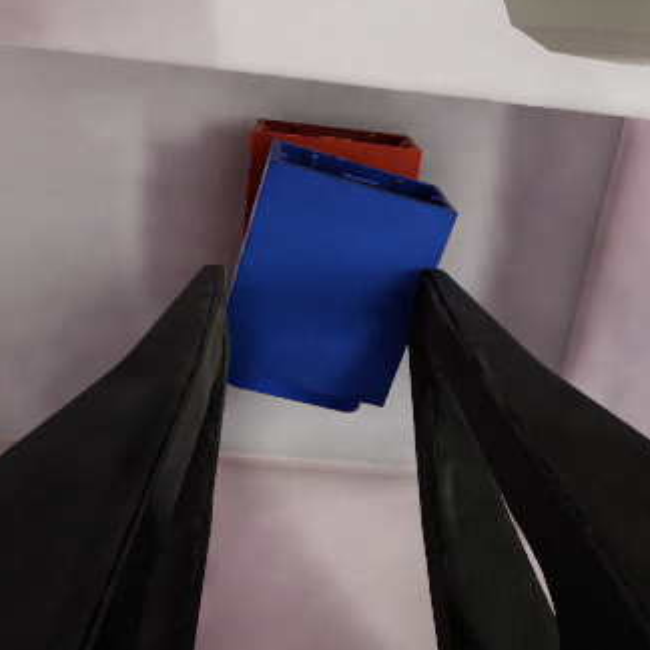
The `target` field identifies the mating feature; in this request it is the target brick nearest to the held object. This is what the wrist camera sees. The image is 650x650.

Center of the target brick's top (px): x=325, y=239
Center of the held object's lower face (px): x=326, y=256
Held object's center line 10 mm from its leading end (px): x=329, y=277
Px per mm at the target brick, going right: 5.2
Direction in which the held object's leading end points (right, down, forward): [-0.06, -0.30, 0.95]
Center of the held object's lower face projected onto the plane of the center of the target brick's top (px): x=325, y=252
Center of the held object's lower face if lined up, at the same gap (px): x=326, y=242
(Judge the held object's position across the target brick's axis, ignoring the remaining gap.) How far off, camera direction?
2.8 mm too far from the camera.
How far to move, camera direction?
2.8 mm toward the camera.
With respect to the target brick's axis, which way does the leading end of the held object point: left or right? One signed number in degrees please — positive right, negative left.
-0.6
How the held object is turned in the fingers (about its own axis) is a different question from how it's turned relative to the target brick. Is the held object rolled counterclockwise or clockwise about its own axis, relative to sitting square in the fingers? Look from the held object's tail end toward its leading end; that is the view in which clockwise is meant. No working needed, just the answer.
Clockwise
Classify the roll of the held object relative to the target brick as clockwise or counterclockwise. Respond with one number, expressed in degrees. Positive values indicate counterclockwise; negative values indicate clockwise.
-10.2
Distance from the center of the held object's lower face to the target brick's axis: 2.8 mm
